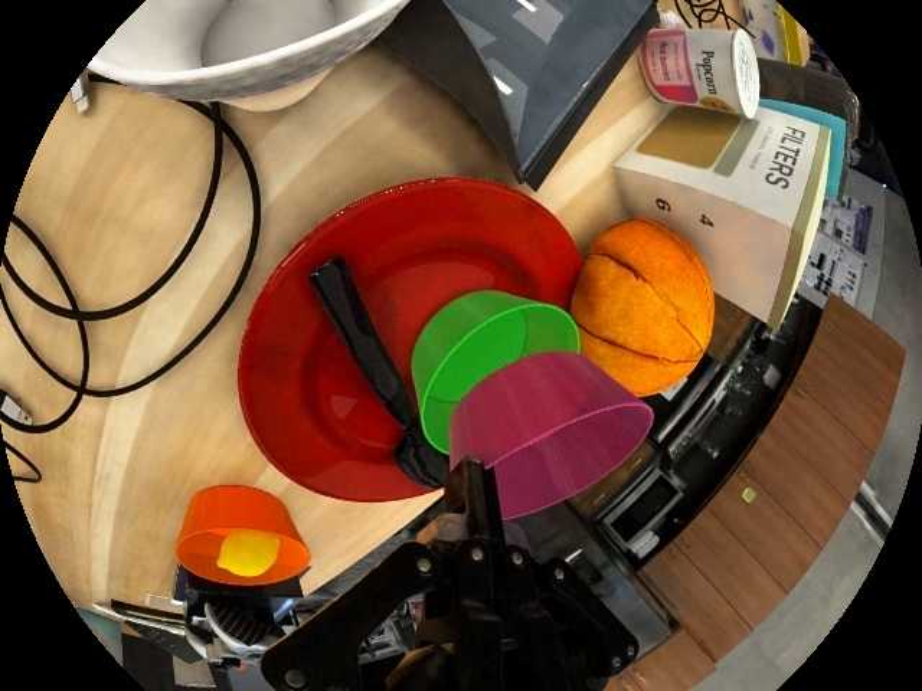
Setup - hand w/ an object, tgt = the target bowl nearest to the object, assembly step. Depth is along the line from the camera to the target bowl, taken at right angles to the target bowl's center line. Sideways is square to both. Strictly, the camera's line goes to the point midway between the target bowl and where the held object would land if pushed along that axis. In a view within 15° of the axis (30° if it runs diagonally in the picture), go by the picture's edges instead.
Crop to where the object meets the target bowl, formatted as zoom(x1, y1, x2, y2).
zoom(360, 240, 690, 570)
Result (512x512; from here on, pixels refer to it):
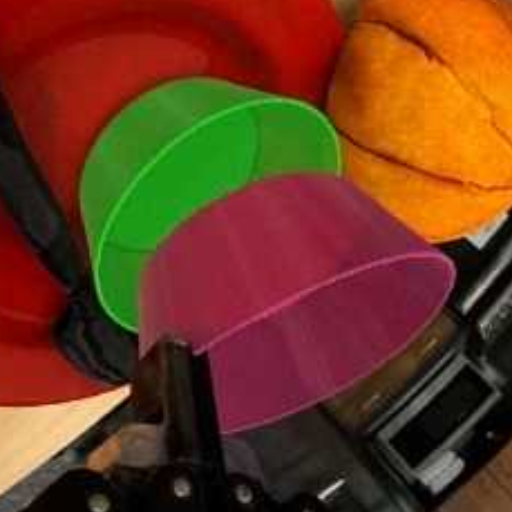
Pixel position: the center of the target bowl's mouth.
(232, 232)
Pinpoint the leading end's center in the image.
(255, 259)
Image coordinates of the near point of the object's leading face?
(203, 202)
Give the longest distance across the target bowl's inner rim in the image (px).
284 px
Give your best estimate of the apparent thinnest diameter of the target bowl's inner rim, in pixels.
167 px
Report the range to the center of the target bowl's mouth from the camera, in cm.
20.4 cm
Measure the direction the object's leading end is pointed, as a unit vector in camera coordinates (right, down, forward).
[-0.27, -0.65, 0.71]
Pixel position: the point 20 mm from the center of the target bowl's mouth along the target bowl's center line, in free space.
(261, 263)
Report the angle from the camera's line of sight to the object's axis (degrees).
59.9 deg
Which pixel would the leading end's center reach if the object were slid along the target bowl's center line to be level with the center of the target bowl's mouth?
(233, 235)
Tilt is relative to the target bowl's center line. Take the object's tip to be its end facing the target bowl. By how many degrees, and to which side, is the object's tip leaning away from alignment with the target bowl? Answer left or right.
13.8 degrees, right
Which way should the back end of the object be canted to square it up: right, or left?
It should be canted right.
